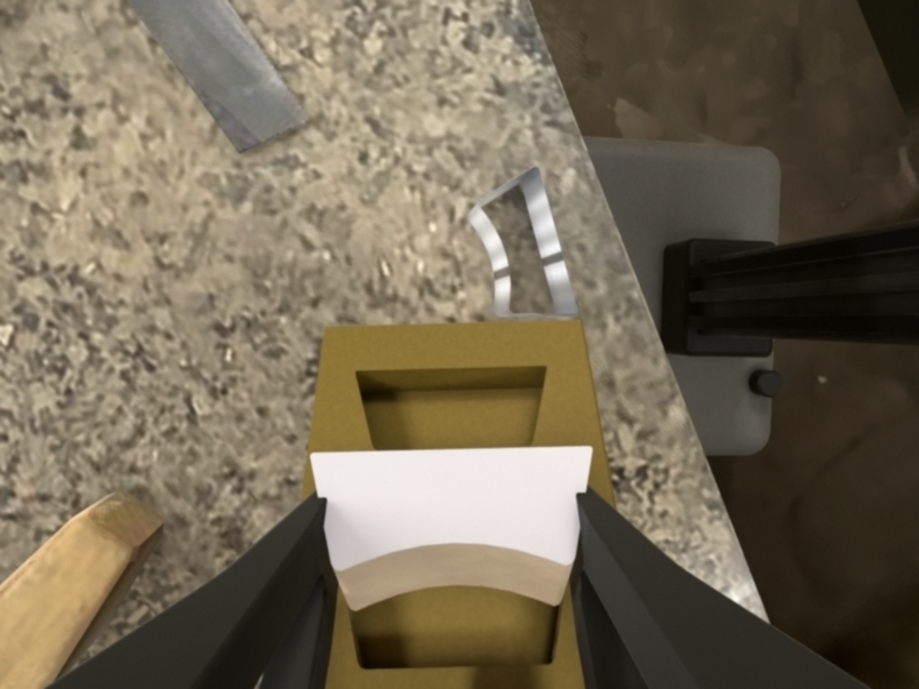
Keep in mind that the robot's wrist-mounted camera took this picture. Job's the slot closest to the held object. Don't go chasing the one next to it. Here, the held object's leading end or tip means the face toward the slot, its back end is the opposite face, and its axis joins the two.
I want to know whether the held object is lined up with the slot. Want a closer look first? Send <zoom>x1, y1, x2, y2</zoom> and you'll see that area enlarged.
<zoom>120, 149, 660, 689</zoom>
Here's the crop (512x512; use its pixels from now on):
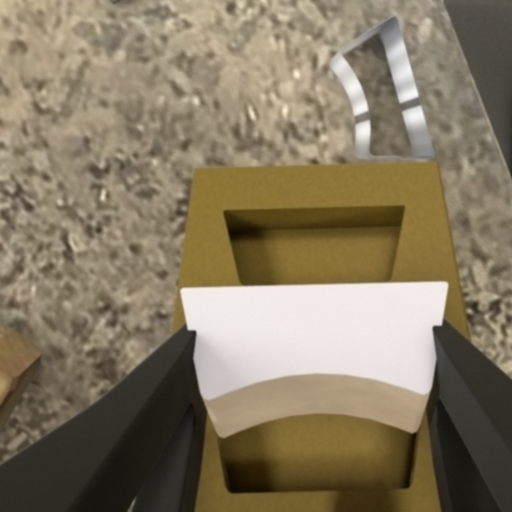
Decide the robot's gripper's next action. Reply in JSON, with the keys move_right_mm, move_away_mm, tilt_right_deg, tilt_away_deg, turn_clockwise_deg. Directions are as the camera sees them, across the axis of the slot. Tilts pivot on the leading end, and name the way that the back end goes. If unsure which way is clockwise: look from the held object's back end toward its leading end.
{"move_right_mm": -0.4, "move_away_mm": -0.8, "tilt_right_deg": 0, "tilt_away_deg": -2, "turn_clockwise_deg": 0}
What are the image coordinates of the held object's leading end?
(317, 380)
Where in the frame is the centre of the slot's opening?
(318, 430)
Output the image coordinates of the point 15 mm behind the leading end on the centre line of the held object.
(315, 345)
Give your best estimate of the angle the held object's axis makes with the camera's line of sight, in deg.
23.0 degrees
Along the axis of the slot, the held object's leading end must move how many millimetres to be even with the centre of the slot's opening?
28.0 mm
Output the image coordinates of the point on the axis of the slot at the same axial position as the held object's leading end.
(315, 385)
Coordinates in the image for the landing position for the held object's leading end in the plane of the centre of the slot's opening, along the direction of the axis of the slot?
(319, 427)
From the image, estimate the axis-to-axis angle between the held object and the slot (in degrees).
2.0 degrees
